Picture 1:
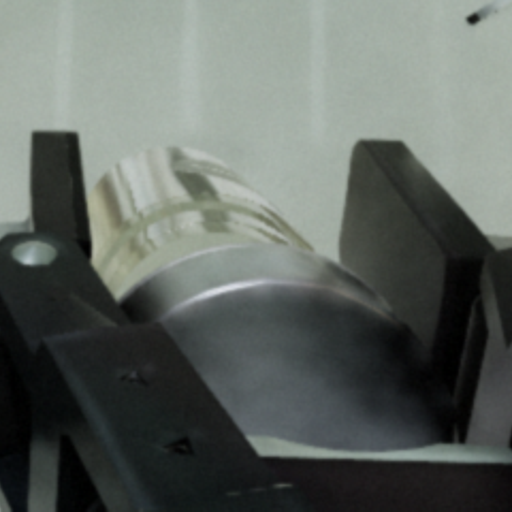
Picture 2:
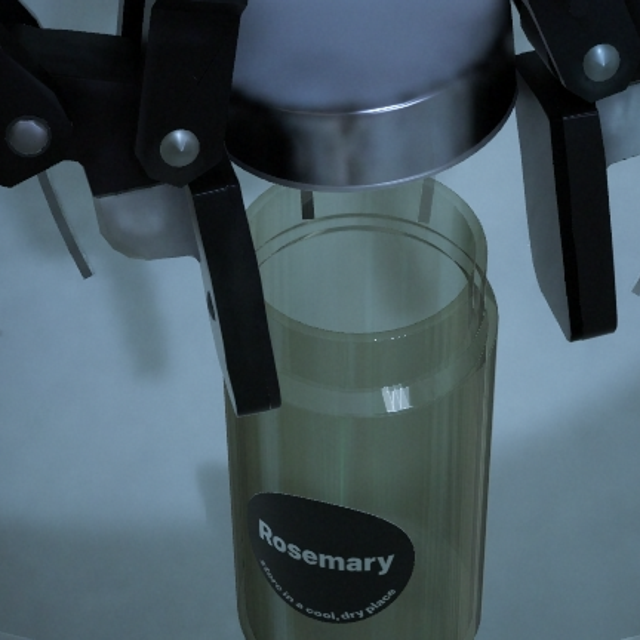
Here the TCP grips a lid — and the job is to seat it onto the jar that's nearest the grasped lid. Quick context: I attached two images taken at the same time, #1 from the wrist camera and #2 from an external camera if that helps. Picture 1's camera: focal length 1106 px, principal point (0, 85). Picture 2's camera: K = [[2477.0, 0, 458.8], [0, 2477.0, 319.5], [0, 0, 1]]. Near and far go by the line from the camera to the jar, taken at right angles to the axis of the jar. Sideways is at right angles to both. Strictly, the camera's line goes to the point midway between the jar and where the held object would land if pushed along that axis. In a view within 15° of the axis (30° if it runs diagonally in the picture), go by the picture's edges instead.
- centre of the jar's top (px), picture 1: (217, 344)
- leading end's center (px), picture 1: (245, 408)
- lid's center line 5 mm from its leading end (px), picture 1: (254, 426)
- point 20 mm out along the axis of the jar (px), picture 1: (235, 385)
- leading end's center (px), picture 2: (361, 95)
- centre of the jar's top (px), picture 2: (359, 247)
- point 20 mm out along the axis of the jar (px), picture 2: (359, 148)
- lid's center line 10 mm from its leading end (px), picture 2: (353, 37)
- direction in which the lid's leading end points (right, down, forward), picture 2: [0.08, 0.75, 0.66]
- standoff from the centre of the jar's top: 30.5 mm
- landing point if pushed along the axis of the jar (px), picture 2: (361, 249)
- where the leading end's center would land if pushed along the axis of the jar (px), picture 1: (216, 340)
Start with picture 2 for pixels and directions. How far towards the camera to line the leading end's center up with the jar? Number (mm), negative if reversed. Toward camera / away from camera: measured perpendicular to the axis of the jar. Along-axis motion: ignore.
-0.5
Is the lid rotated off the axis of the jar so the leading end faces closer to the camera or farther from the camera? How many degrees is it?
closer, 5 degrees
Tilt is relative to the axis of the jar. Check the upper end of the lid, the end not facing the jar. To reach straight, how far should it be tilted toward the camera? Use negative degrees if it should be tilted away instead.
5°
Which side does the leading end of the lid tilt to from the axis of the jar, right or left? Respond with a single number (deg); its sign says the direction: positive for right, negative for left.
6
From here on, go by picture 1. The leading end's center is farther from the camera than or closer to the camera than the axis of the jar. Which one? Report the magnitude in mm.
closer, 0.6 mm
